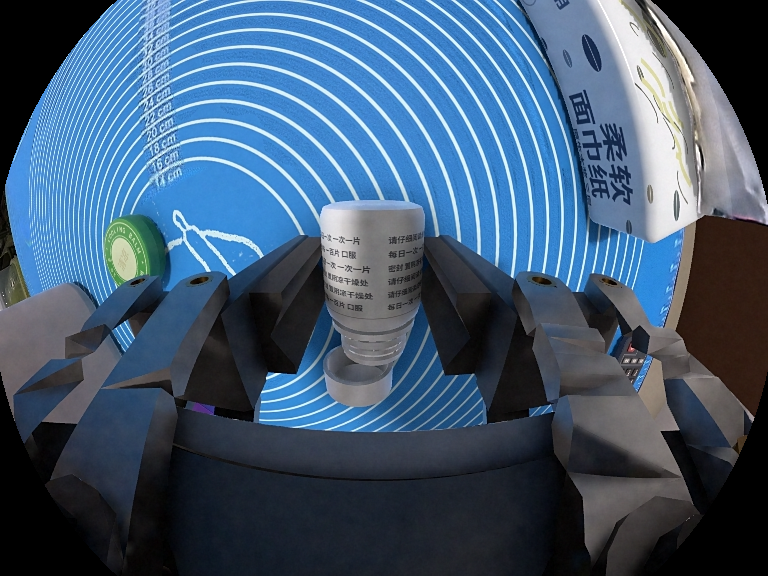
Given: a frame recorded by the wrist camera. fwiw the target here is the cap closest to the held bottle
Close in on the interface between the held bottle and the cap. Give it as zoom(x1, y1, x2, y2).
zoom(250, 170, 510, 430)
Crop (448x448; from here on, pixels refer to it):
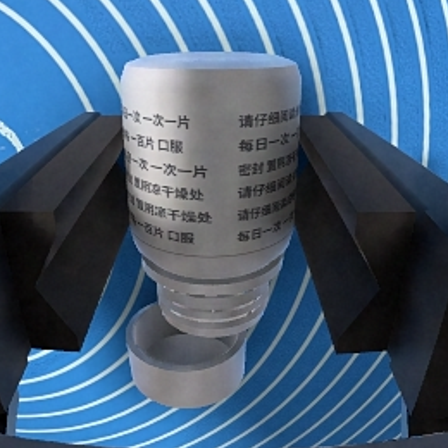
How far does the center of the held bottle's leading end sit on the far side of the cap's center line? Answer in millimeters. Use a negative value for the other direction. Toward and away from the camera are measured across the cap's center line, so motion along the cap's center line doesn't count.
-4
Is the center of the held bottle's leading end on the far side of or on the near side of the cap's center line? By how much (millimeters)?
Near side, 4 mm
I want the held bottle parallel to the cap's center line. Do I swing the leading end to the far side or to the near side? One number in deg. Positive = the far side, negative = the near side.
1
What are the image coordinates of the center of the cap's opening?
[185, 328]
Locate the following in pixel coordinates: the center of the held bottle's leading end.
[213, 306]
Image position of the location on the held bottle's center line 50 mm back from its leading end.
[211, 98]
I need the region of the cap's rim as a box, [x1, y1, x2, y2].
[133, 299, 237, 364]
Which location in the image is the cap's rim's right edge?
[238, 327]
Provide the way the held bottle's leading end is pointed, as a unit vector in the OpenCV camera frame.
[-0.01, 0.93, 0.38]
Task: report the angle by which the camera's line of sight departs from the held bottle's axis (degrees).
55°
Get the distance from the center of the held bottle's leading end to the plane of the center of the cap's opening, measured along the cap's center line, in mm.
10 mm
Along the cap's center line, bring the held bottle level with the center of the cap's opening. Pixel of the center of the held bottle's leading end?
[213, 337]
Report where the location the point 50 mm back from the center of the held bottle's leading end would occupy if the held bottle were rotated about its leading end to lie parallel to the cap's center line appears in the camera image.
[211, 99]
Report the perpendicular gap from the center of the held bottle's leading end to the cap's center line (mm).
8 mm
